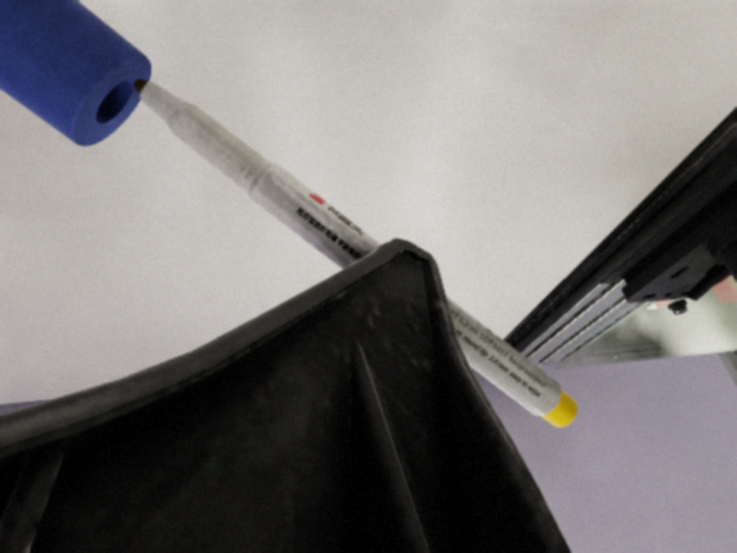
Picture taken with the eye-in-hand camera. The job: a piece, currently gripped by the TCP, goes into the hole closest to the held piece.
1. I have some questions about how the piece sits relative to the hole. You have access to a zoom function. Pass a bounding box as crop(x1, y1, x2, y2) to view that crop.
crop(30, 0, 290, 260)
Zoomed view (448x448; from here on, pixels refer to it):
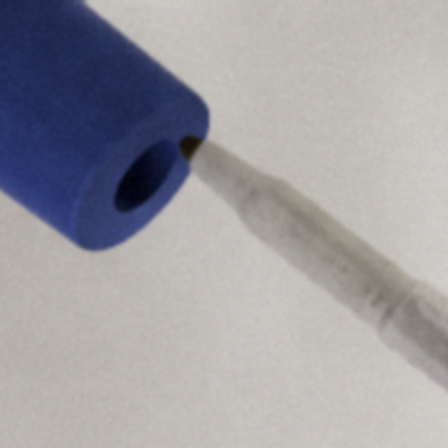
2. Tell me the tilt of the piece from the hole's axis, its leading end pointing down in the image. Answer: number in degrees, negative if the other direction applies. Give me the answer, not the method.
0.5
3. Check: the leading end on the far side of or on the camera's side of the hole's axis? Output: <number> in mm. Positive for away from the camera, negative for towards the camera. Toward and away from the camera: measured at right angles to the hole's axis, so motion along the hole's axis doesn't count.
-4.9
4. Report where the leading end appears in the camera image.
(183, 140)
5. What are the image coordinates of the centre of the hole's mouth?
(146, 176)
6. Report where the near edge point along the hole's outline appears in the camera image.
(130, 165)
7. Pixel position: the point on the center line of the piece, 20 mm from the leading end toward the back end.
(324, 249)
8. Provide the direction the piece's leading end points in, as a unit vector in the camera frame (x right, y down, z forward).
[-0.77, -0.59, -0.23]
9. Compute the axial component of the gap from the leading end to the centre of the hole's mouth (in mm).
2.4
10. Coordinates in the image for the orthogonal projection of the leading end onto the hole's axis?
(164, 189)
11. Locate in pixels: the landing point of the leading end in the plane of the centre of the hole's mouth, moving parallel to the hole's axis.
(164, 126)
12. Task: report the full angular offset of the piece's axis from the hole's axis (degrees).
1.3
